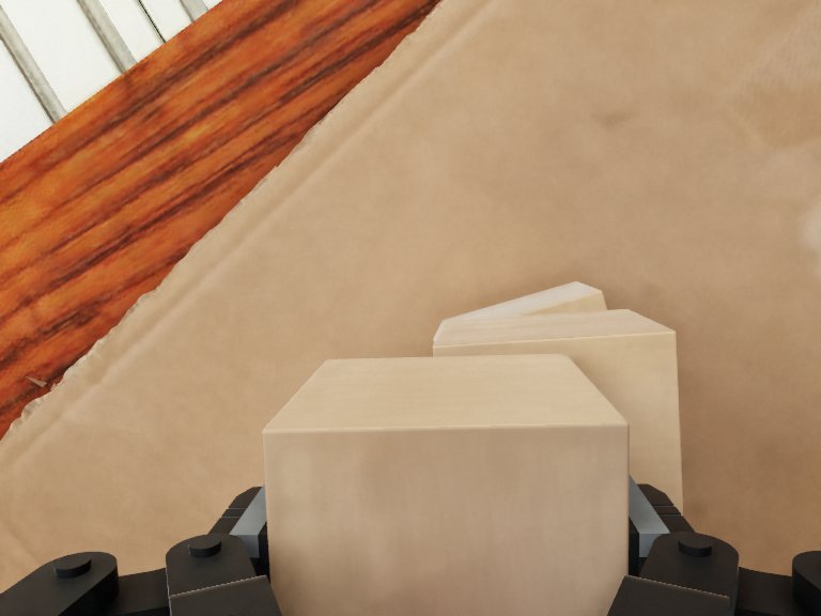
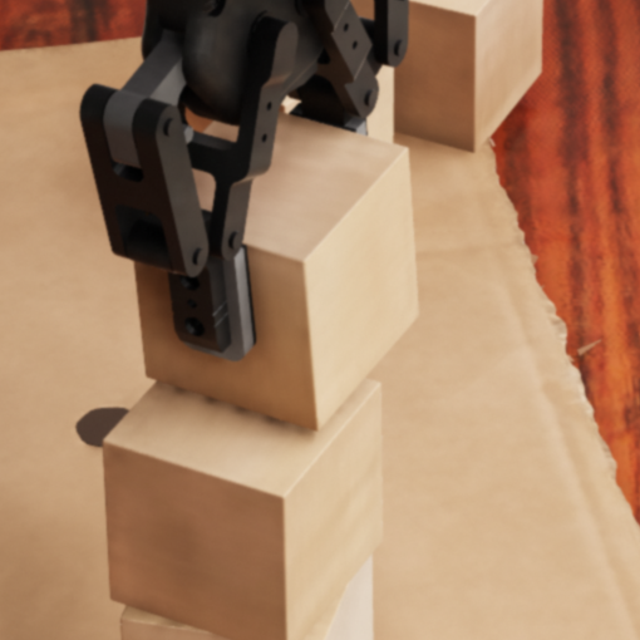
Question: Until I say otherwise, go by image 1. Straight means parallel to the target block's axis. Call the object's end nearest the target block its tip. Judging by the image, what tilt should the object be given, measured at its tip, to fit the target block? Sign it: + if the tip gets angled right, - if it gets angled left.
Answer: 3°

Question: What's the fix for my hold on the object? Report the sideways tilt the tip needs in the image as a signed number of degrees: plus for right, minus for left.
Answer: 3°

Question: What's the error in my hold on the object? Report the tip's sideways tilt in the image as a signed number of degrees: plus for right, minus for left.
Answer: -3°

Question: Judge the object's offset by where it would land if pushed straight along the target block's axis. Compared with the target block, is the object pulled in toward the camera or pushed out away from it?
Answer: Pushed out

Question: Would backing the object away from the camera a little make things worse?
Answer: Yes

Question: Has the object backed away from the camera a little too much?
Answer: Yes

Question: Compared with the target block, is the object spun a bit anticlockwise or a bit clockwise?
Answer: clockwise

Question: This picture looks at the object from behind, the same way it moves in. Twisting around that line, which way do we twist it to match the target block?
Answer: Counterclockwise.

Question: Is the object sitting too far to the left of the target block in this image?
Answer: Yes

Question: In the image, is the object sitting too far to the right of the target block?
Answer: No

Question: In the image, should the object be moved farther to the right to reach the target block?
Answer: Yes

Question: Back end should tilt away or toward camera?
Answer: toward

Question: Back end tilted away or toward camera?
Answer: away
